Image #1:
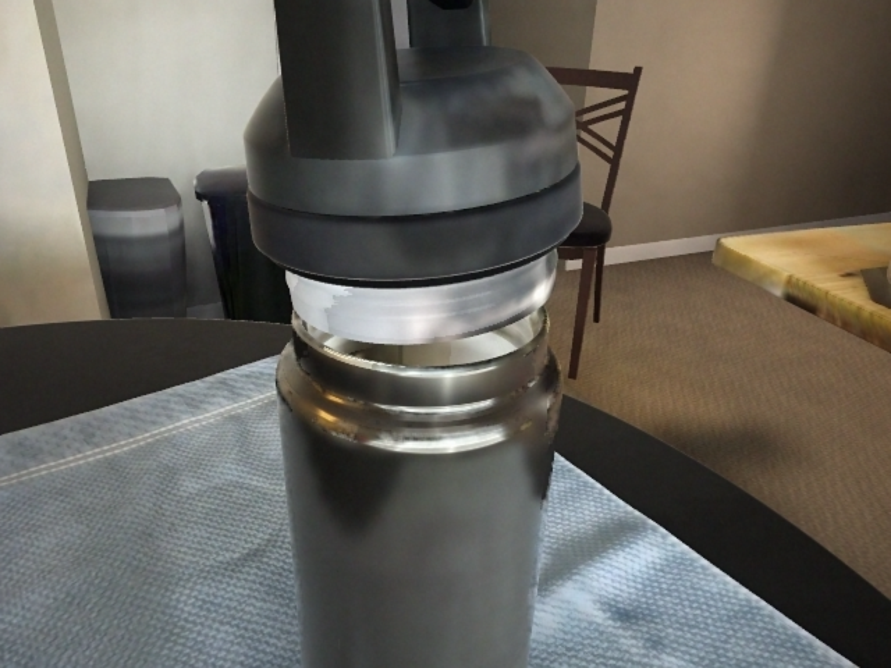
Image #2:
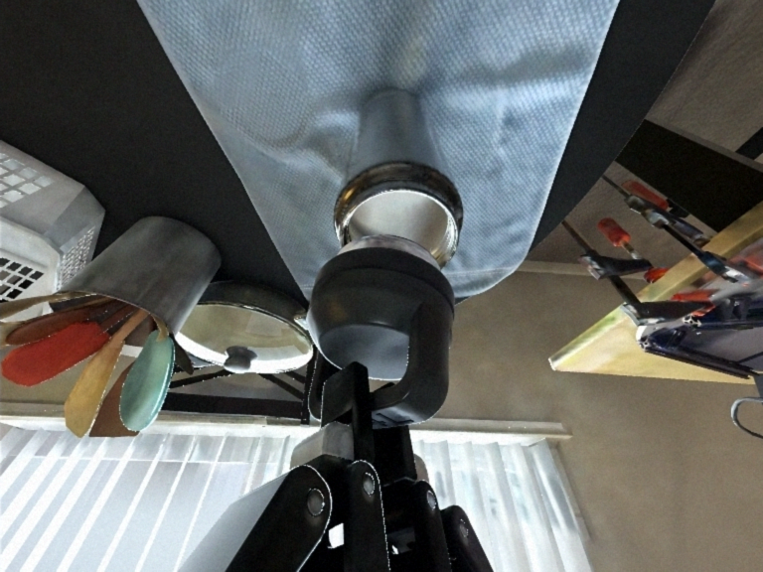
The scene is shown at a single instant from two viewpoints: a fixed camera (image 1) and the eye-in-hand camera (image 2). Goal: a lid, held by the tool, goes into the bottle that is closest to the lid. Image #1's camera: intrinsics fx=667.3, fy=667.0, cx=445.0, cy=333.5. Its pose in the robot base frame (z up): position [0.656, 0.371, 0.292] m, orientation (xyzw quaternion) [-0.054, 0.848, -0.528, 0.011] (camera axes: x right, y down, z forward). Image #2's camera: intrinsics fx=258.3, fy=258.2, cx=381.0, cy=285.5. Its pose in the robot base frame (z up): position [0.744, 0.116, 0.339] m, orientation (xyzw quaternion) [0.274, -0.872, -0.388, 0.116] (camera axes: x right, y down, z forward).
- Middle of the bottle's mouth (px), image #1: (421, 306)
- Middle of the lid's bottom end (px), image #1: (423, 280)
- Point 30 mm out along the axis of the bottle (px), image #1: (423, 205)
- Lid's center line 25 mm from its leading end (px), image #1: (414, 185)
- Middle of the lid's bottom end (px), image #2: (386, 279)
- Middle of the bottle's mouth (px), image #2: (398, 245)
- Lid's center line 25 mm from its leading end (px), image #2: (381, 311)
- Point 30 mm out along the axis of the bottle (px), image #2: (400, 280)
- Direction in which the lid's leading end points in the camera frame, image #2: [0.12, -0.73, 0.67]
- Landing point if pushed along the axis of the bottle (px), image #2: (386, 262)
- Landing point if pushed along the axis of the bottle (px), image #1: (422, 332)
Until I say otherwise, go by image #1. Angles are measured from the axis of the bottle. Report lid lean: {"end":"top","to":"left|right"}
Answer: {"end":"top","to":"left"}
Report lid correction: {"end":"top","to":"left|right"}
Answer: {"end":"top","to":"right"}
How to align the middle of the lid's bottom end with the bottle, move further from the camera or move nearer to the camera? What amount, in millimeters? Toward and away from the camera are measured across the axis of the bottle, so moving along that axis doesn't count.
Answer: 17 mm further
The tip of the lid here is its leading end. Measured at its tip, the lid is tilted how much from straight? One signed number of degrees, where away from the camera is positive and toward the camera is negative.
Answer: +2°
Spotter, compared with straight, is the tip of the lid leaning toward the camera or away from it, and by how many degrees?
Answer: Away from the camera, 2°
